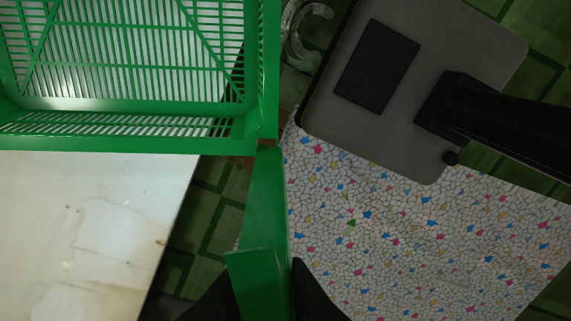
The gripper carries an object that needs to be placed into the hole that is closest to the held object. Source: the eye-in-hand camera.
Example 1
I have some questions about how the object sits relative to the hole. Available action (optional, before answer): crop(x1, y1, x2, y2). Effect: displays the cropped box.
crop(210, 90, 310, 190)
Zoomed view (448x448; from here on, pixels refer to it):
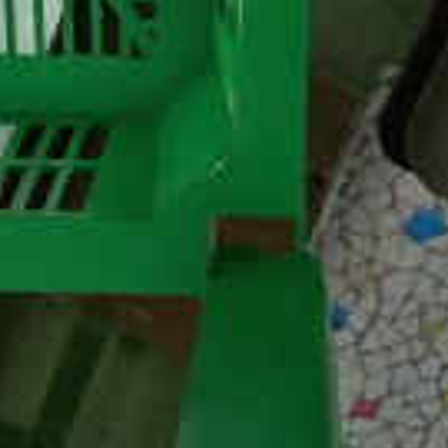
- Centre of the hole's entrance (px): (252, 260)
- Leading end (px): (275, 297)
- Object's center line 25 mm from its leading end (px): (272, 351)
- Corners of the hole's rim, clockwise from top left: (207, 215), (298, 218), (296, 303), (206, 301)
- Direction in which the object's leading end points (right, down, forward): [-0.03, -0.36, 0.93]
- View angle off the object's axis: 20°
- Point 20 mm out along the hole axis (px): (248, 299)
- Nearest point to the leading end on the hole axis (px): (251, 269)
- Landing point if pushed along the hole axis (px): (275, 288)
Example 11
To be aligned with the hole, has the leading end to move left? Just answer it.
Yes
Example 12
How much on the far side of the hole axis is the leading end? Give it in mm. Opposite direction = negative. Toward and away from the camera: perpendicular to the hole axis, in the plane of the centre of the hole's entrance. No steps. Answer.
+5.0
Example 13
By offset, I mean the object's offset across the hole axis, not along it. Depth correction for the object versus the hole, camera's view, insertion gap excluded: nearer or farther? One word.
nearer
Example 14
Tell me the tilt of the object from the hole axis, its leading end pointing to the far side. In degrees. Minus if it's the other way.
0
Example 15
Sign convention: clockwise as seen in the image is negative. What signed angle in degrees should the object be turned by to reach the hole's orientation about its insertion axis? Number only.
-11
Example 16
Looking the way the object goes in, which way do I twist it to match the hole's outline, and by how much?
Clockwise, 11°
